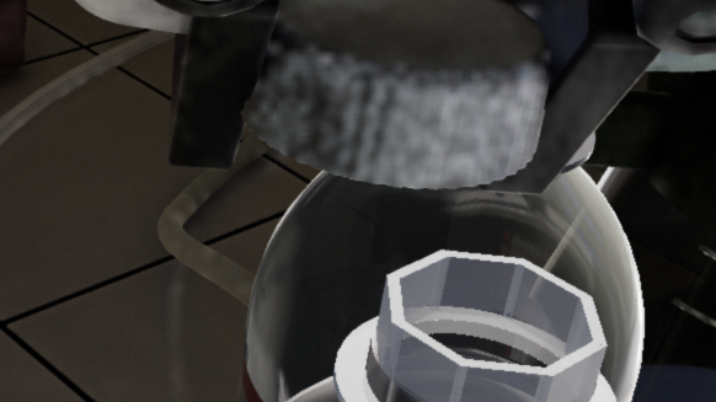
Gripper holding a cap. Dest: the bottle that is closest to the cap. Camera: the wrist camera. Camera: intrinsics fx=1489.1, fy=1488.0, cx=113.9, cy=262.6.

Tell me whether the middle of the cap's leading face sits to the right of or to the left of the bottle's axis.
Left
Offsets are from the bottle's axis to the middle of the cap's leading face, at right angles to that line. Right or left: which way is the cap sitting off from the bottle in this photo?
left
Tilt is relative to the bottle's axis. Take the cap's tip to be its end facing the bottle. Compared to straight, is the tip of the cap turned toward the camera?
Yes
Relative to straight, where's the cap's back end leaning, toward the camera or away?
It's leaning away from the camera.
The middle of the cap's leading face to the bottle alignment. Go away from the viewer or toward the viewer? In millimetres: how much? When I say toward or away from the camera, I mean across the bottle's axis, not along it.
Away, 4.9 mm
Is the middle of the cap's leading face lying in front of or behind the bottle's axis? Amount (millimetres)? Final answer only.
In front, 4.9 mm
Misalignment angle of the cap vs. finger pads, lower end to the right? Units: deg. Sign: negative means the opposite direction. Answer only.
-0.1
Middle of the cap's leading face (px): (385, 123)
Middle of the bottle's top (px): (494, 308)
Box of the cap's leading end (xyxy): [238, 66, 535, 190]
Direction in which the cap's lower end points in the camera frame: [-0.08, 0.87, 0.49]
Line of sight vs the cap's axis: 67.1°
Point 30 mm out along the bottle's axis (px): (555, 59)
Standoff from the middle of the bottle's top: 22.1 mm
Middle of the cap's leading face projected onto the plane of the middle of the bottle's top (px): (352, 303)
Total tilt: 3.6°
